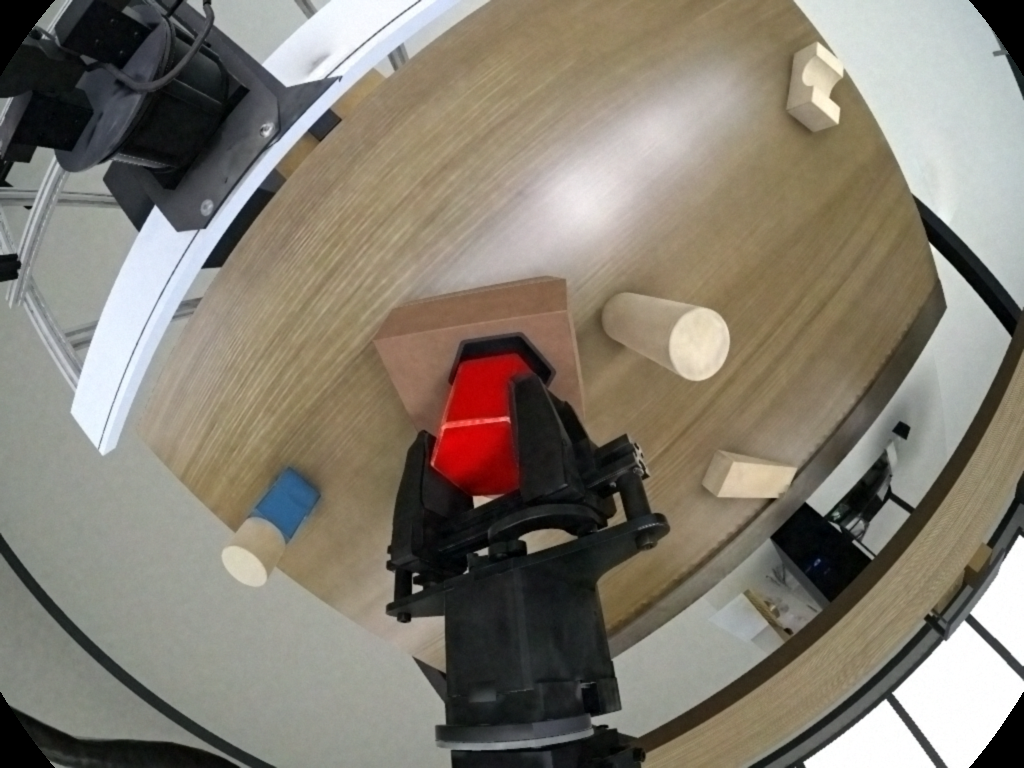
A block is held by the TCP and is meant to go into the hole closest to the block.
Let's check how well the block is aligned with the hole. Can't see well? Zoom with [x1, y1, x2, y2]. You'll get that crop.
[380, 280, 620, 520]
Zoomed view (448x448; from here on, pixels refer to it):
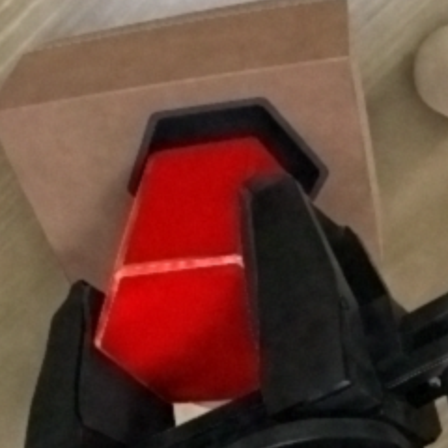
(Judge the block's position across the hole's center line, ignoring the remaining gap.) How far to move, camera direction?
2.3 mm toward the camera.
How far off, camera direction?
2.3 mm too far from the camera.
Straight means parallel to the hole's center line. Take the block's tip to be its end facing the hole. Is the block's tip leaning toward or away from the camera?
It's leaning away from the camera.
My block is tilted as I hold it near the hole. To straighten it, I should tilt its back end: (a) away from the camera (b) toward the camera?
a
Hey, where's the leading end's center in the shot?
(219, 212)
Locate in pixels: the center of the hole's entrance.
(225, 180)
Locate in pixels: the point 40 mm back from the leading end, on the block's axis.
(199, 340)
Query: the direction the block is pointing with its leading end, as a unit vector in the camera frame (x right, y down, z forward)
[0.07, -0.57, 0.82]
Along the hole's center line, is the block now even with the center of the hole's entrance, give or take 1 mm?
no
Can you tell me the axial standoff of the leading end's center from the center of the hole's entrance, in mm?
8.6 mm
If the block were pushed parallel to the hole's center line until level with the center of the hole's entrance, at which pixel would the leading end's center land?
(223, 188)
